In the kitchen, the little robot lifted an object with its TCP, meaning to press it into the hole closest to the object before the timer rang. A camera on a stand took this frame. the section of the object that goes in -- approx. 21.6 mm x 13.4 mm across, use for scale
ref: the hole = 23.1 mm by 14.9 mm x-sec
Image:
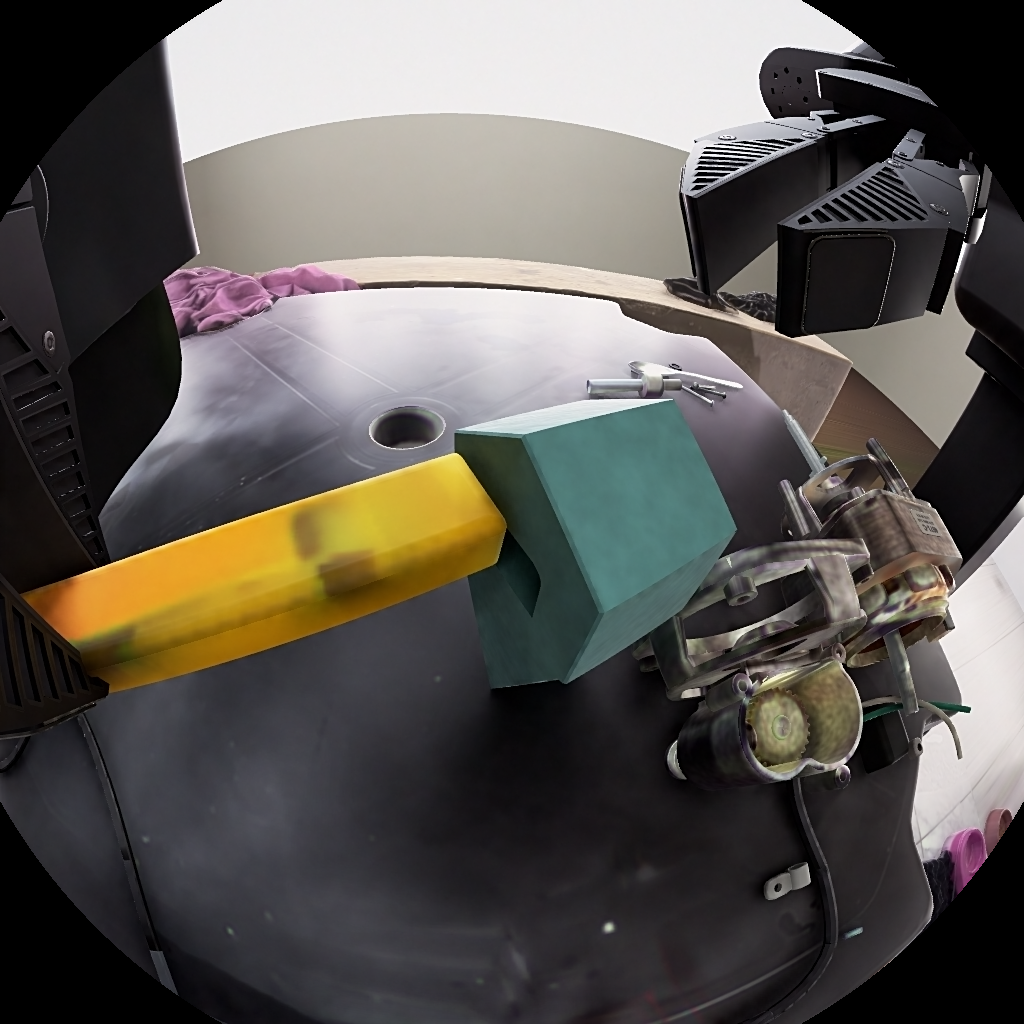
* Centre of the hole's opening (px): (506, 556)
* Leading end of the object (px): (482, 504)
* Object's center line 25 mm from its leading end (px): (358, 541)
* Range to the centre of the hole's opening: 8.2 cm
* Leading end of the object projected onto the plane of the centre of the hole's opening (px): (490, 501)
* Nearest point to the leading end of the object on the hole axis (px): (499, 559)

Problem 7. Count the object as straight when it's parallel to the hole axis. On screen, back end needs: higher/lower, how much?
Lower, 2°

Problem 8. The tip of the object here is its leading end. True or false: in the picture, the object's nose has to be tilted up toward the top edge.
True

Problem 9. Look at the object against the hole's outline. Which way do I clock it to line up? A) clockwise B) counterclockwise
B

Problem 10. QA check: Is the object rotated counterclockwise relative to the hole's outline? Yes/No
No

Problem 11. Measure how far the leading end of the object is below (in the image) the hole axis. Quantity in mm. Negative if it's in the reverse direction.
-11

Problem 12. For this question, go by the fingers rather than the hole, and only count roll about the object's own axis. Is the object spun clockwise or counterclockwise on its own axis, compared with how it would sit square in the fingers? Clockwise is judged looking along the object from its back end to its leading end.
Clockwise
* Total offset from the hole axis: 11 mm
